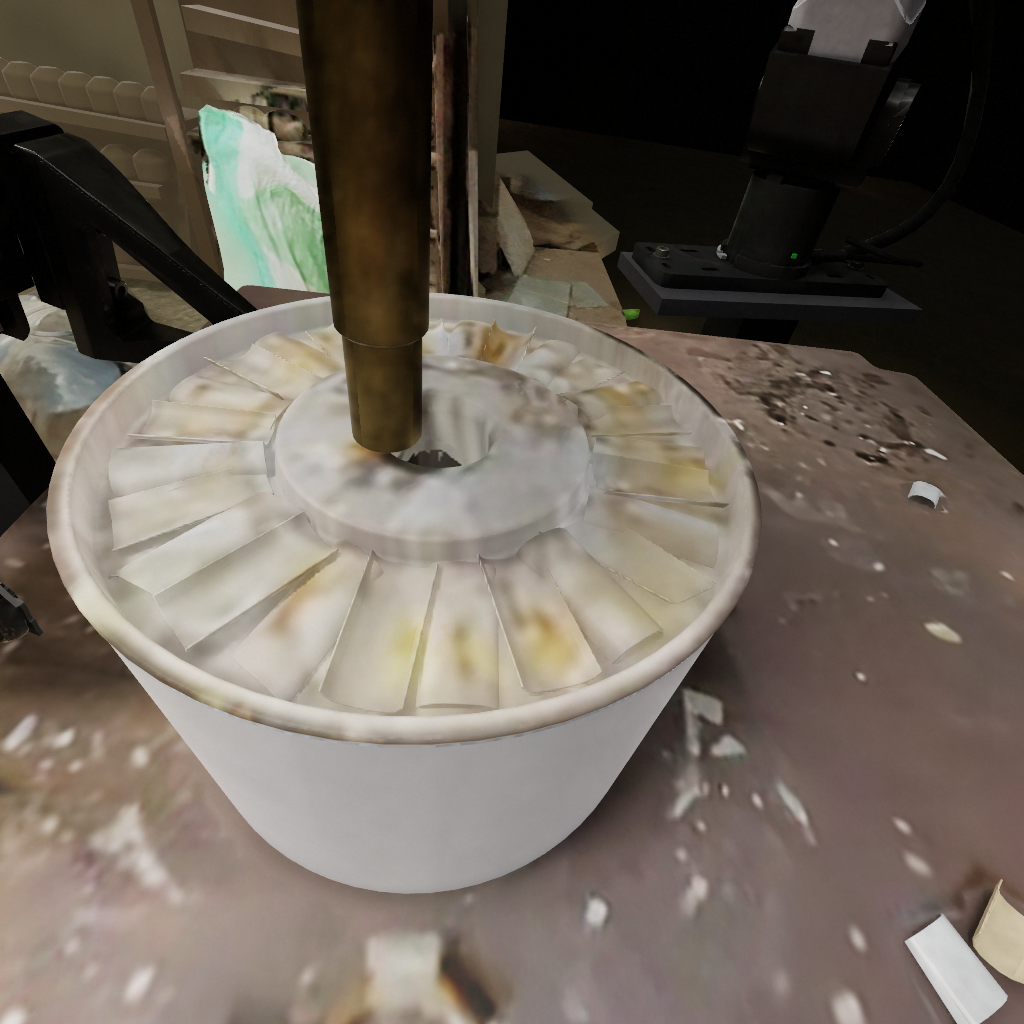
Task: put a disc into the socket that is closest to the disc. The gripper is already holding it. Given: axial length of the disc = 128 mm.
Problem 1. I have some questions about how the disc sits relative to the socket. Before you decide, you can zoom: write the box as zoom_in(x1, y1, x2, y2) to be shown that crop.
zoom_in(130, 90, 630, 590)
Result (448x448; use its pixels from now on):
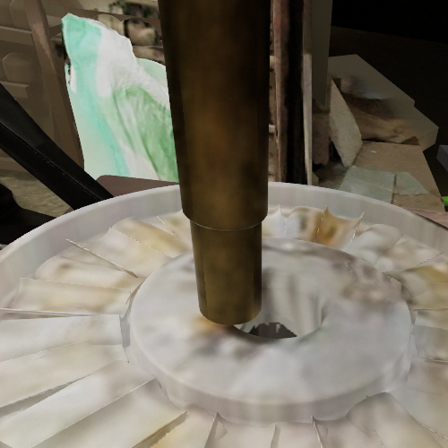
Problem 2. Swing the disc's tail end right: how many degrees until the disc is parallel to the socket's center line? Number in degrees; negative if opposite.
-1
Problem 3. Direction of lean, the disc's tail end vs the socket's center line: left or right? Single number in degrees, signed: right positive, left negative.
1
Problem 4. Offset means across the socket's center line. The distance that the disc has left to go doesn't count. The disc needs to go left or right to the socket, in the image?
Right
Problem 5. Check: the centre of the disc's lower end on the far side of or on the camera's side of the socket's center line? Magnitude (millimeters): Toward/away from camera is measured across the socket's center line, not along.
Camera's side, 6.4 mm
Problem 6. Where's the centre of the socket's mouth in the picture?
(276, 302)
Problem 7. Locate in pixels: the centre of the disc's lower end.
(230, 307)
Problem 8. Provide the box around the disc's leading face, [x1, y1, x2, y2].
[199, 289, 261, 325]
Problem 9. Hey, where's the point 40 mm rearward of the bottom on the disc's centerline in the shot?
(220, 99)
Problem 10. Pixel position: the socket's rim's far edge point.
(274, 273)
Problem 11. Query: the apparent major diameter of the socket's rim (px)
109 px
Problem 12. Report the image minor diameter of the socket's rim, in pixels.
63 px
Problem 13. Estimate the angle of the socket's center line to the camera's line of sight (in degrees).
55 degrees
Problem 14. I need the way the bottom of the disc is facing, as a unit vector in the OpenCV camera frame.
[-0.12, 0.72, 0.69]
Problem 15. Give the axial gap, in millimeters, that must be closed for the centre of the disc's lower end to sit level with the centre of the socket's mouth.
3.3 mm
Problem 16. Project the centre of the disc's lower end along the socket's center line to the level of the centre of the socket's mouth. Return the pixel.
(231, 319)
